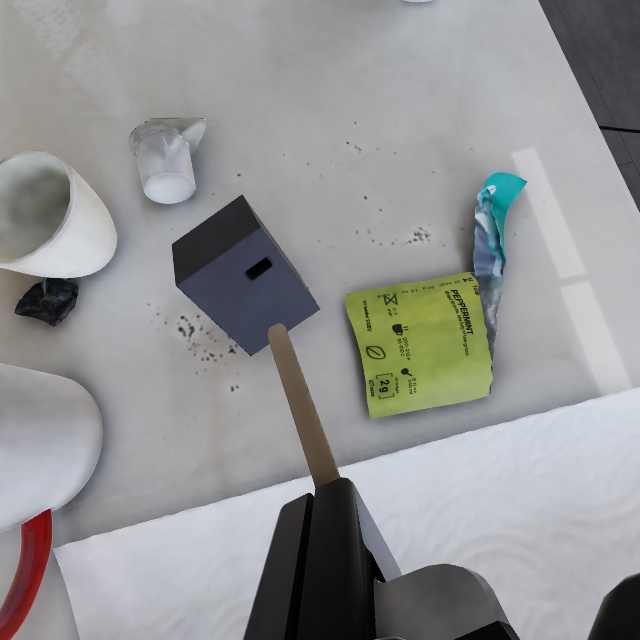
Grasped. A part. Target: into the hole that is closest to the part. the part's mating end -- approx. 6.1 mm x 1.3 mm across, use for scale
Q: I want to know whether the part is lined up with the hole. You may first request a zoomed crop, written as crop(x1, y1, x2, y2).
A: crop(170, 200, 360, 390)
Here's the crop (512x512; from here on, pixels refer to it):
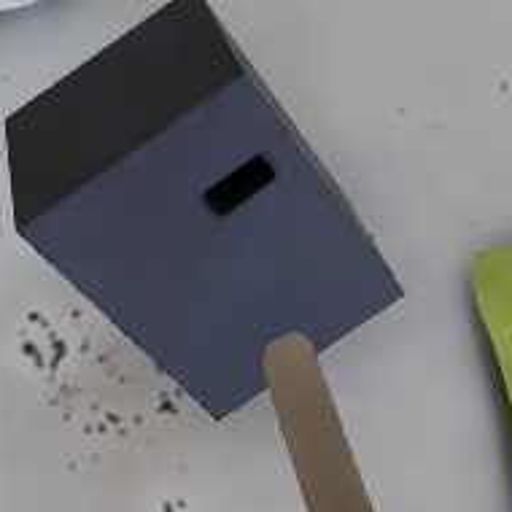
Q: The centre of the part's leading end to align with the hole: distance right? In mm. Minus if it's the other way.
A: 2.8
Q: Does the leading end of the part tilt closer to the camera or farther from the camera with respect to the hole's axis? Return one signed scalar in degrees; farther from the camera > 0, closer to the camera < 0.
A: -10.3
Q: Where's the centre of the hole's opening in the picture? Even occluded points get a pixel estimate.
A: (240, 186)
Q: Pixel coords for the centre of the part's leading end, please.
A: (281, 340)
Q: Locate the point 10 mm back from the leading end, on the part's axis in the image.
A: (306, 413)
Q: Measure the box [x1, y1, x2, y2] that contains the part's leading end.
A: [257, 325, 305, 355]
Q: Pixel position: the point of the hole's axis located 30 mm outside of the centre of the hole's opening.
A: (300, 317)
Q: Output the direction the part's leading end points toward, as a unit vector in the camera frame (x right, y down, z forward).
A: [-0.32, -0.71, 0.62]
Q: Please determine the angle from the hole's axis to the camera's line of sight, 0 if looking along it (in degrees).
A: 30.6
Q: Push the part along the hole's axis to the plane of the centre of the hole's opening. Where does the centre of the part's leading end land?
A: (219, 192)
